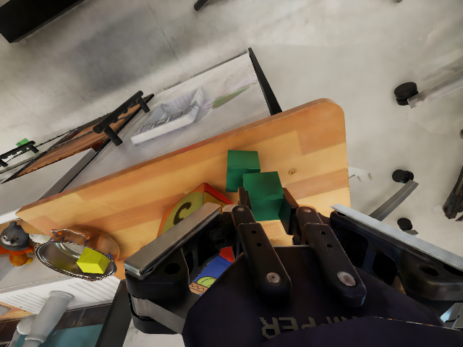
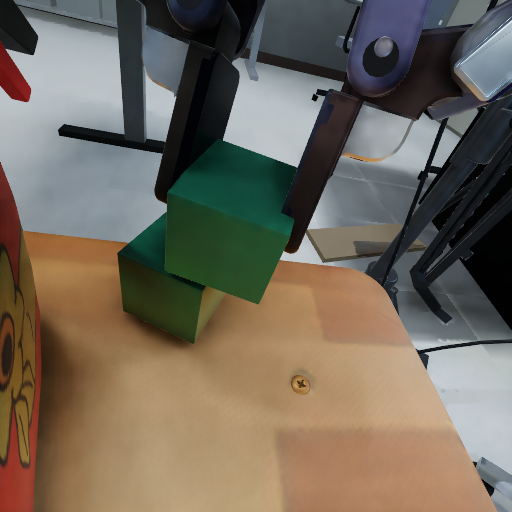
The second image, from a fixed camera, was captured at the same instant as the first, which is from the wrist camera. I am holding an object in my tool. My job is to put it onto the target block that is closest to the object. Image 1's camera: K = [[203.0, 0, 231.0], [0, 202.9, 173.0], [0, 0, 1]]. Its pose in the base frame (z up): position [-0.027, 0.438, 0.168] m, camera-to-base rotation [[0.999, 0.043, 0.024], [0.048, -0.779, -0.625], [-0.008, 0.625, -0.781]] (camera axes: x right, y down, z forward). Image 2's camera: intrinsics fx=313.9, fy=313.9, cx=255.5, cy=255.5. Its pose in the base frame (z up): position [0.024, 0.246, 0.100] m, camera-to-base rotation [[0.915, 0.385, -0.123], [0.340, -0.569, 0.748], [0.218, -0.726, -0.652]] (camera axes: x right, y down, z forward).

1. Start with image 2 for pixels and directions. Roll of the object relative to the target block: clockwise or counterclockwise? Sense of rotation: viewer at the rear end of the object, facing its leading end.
Counterclockwise
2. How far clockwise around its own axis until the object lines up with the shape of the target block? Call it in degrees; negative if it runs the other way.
7
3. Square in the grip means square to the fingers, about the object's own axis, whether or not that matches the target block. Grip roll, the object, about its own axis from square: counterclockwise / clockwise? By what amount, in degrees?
Counterclockwise, 6 degrees
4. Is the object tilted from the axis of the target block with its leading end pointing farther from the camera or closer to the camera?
Farther
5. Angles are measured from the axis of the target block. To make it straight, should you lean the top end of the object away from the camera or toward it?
away
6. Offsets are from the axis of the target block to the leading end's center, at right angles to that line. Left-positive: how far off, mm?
-14 mm
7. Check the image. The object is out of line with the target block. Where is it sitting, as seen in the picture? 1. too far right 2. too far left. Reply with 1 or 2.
1
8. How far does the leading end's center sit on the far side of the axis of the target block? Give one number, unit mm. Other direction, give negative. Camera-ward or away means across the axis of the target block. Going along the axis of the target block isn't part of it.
-5
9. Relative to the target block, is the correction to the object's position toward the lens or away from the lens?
Away from the lens
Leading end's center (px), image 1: (259, 183)
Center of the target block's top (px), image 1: (242, 181)
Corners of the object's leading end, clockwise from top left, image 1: (242, 173), (277, 170), (274, 192), (243, 195)
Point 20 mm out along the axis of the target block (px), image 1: (243, 197)
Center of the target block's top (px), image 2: (183, 244)
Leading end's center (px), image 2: (227, 254)
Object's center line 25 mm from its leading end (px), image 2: (242, 193)
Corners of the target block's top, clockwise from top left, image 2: (115, 252), (168, 208), (240, 238), (202, 291)
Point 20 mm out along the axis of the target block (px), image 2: (188, 193)
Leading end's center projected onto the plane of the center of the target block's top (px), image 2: (225, 261)
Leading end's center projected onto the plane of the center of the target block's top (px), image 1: (259, 181)
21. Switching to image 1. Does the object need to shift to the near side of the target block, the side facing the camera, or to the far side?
near
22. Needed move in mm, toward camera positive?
2 mm
